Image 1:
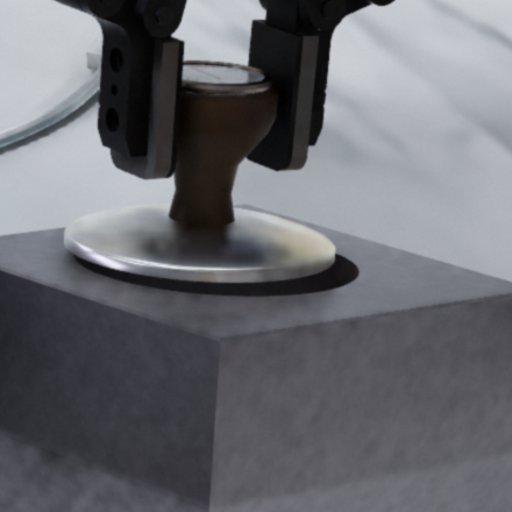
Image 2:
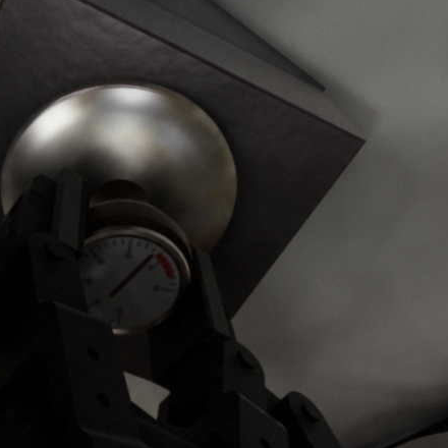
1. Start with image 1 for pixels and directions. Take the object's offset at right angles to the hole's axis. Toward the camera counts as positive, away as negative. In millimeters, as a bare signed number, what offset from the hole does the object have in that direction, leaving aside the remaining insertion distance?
-1.8
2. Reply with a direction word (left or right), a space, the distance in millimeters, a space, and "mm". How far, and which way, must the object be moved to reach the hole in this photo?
right 4.7 mm
